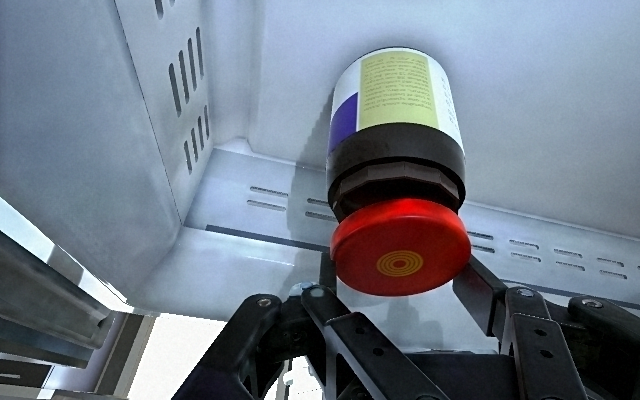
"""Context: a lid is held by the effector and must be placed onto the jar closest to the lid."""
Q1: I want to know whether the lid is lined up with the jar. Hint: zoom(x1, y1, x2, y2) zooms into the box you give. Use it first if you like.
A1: zoom(260, 130, 470, 340)
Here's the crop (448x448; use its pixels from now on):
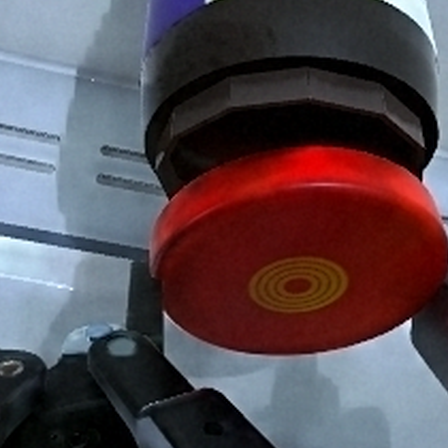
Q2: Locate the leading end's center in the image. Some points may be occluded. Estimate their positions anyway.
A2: (289, 245)
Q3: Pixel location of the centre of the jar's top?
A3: (285, 180)
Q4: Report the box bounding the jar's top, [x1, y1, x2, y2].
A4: [157, 100, 425, 239]
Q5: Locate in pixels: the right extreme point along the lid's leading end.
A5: (437, 231)
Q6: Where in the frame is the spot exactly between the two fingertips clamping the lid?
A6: (280, 290)
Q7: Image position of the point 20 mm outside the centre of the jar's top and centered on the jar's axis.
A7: (288, 264)
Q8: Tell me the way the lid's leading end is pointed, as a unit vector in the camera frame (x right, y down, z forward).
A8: [0.02, -0.70, 0.72]
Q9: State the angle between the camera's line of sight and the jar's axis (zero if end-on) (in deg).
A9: 58°
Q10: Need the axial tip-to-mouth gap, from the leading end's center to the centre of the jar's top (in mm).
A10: 8.8 mm
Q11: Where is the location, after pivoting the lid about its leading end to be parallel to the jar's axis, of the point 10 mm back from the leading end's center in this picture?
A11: (291, 286)
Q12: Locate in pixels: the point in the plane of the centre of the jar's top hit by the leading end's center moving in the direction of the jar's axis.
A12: (288, 211)
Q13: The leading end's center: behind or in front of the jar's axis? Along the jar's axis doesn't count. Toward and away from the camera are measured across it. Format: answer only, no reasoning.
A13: behind
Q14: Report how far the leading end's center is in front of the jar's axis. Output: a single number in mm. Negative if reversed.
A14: -13.8
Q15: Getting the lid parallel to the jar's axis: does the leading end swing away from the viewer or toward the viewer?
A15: toward
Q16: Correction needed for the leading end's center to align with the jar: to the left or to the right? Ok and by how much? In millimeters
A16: left, 0.4 mm
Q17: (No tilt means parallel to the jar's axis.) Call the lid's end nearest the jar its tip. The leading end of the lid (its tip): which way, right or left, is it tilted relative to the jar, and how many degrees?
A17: Left, 7°
